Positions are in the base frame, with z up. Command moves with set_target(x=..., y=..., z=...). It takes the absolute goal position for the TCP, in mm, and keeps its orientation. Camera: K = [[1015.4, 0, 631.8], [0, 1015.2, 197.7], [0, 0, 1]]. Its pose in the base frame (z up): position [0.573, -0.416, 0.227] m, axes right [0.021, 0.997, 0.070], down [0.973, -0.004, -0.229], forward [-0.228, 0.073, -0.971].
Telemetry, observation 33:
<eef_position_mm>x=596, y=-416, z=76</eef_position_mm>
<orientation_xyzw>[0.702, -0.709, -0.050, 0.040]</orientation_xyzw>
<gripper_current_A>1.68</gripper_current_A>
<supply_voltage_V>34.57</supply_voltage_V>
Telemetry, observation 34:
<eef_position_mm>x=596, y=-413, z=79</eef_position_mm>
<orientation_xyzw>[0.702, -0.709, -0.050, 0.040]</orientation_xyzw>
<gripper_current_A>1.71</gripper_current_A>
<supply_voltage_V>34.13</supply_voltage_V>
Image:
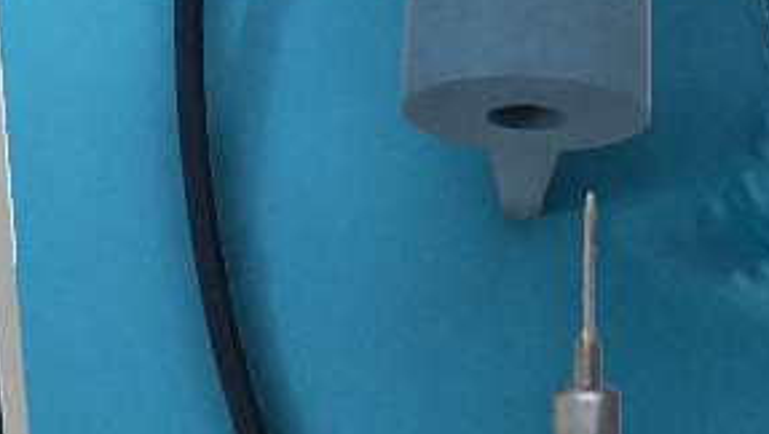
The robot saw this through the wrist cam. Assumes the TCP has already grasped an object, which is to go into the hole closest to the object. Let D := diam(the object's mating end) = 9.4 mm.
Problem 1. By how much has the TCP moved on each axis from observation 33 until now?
x=0, y=3, z=3
